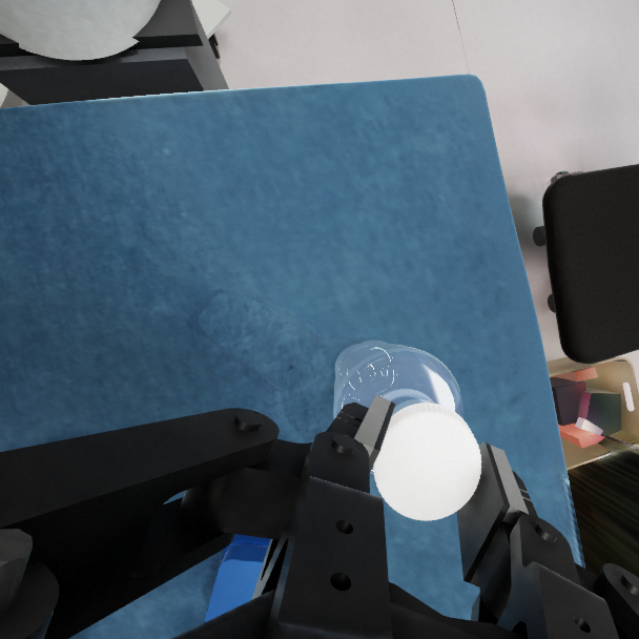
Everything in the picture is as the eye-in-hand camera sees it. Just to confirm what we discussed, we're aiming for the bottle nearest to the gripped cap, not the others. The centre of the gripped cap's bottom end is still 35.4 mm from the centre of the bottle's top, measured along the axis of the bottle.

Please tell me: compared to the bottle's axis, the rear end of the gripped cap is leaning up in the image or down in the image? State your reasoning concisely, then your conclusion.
Leading end at [425, 453]
10 mm back along its center line: [427, 461]
If it were straight, that would be at [433, 463]
The difference has a component of 1.6 px up in the image
At about 3.4 px/mm, that's 1.6 / 3.4 = 0.5 mm
Its rear end leans asin(0.5 / 10) = 3° that way, so its leading end points down in the image
=> Up

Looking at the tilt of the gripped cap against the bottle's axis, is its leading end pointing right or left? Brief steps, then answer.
Leading end at [425, 453]
10 mm back along its center line: [427, 461]
If it were straight, that would be at [433, 463]
The difference has a component of 5.6 px left
At about 3.32 px/mm, that's 5.6 / 3.32 = 1.7 mm
Its rear end leans asin(1.7 / 10) = 10° that way, so its leading end points right
=> Right

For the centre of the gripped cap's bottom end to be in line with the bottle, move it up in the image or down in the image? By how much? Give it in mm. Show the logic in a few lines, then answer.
Leading end at [425, 453], bottle at [405, 428]
Gap along the axis ≈ 35.4 mm
Pushed straight on, it lands at [406, 427]
Its miss has a component of 0.8 px up in the image
Scale that way ≈ 2.48 px/mm
Offset = 0.8 / 2.48 = 0.3 mm
=> Down, 0.3 mm
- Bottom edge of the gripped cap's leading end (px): [425, 504]
